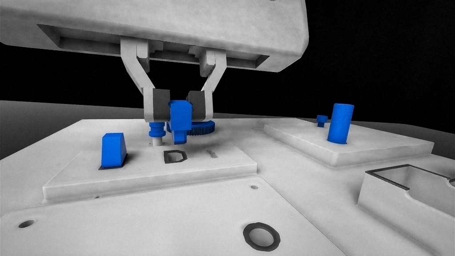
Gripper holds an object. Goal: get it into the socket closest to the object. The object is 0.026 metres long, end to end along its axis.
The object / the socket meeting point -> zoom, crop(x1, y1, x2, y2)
crop(130, 90, 230, 190)
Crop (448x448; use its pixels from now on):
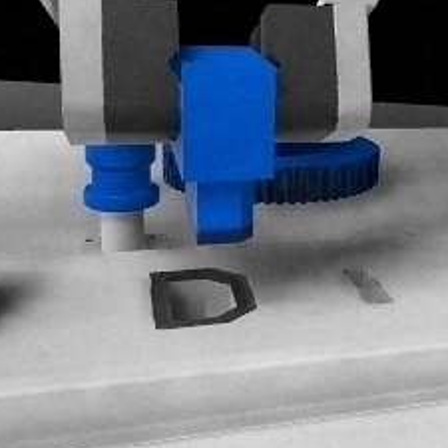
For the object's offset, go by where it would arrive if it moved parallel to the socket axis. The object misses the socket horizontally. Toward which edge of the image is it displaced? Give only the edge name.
right
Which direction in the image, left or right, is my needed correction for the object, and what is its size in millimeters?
Left, 3 mm
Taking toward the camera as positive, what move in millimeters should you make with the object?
-4 mm
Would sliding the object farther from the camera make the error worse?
No
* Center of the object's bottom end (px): [219, 224]
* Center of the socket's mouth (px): [202, 295]
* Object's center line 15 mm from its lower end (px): [219, 129]
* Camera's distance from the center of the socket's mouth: 13.5 cm
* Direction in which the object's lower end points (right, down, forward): [-0.07, 0.96, 0.27]
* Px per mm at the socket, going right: 6.5
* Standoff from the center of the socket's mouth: 13 mm
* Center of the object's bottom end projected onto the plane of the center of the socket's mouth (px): [219, 303]
